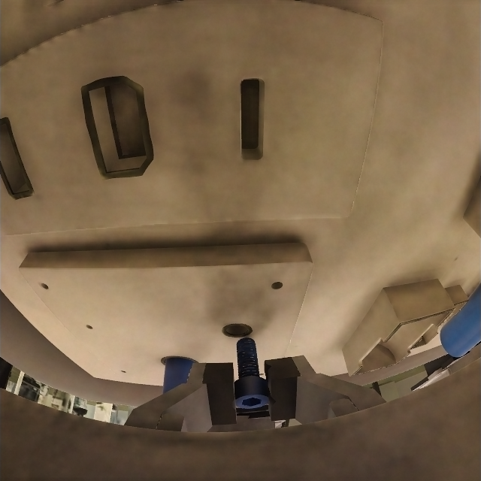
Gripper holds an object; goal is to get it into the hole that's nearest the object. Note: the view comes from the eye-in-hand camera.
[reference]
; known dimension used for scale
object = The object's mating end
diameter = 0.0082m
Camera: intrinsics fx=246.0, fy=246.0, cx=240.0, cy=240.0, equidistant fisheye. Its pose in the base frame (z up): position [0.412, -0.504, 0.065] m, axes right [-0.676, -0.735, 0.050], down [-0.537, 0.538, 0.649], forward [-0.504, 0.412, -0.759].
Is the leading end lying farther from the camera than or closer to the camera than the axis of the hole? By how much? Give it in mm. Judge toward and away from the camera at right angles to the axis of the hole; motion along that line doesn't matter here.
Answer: 6.7 mm farther

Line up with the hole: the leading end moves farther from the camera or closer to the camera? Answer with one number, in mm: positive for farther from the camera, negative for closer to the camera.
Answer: -6.7

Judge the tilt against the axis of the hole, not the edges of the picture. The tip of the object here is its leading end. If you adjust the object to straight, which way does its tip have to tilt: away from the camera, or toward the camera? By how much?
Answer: Toward the camera, 13 degrees

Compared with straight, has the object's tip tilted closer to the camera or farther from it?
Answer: Farther from the camera.

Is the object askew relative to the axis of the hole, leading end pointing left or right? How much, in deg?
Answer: 1° left

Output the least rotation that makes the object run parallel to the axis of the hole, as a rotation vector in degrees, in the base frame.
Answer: [-9, -9, 0]

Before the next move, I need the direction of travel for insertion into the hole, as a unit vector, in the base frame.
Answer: [0.00, 0.00, -1.00]

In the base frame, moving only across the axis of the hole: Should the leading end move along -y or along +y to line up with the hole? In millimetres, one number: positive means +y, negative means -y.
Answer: -1.8
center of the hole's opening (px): (237, 330)
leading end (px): (245, 343)
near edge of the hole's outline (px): (236, 325)
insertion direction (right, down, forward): [-0.05, -0.65, 0.76]
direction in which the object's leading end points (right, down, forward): [-0.06, -0.47, 0.88]
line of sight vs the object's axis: 52°
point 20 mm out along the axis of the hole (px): (239, 376)
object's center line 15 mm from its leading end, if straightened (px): (248, 376)
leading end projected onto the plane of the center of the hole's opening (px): (245, 337)
